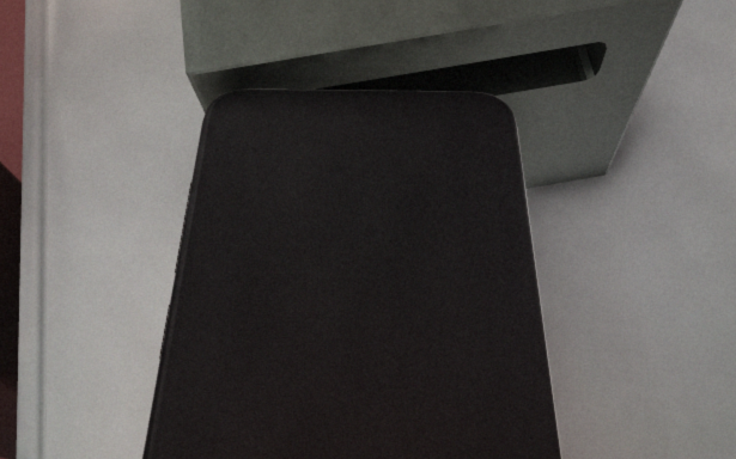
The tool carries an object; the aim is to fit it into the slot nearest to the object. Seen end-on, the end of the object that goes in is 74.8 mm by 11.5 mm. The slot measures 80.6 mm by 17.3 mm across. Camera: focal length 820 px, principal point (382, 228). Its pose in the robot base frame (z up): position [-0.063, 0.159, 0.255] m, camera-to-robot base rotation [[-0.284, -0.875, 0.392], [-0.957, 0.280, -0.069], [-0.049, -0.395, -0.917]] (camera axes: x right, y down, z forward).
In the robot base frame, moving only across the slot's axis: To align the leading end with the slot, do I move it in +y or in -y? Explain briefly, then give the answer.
Move right ≈ 23.4 mm, along [-0.13, -0.99, 0.09]
Move away from the camera ≈ 12.2 mm, along [-0.01, -0.09, -1.00]
y: 23.4 × -0.99 + 12.2 × -0.09 = -24.3 mm
Answer: -y
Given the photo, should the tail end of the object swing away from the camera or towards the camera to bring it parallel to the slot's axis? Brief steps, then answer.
If it were straight, the object would be seen about 58° from end-on
It's seen about 45° from end-on
Its tail end leans 58 - 45 = 13° towards the camera, so its leading end points away from the camera
Answer: away
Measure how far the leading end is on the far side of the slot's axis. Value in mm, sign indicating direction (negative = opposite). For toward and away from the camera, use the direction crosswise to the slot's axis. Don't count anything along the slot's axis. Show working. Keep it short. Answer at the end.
Leading end at (360, 101), slot at (451, 85)
Gap along the axis ≈ 6.8 mm
Pushed straight in, it lands at (355, 79)
Its miss has a component of 26.4 px towards the camera
Scale that way ≈ 2.17 px/mm
Offset = 26.4 / 2.17 = 12.2 mm
Answer: -12.2
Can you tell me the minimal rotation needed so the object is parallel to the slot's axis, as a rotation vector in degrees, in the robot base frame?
[-2, -13, 8]
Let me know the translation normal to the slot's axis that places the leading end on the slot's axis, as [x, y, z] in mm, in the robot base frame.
[-3.1, -24.2, -10.1]
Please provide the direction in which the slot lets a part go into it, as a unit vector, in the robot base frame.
[0.99, -0.13, 0.00]
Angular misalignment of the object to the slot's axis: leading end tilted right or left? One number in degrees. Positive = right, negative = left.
7
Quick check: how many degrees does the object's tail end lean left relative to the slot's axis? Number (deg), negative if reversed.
7
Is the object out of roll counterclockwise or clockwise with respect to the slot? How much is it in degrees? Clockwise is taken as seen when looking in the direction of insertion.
5 degrees clockwise
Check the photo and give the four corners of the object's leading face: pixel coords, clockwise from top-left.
(225, 85), (494, 87), (488, 117), (230, 115)
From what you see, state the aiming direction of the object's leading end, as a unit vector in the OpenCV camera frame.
[-0.01, -0.80, 0.59]
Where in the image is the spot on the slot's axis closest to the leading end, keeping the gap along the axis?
(456, 107)
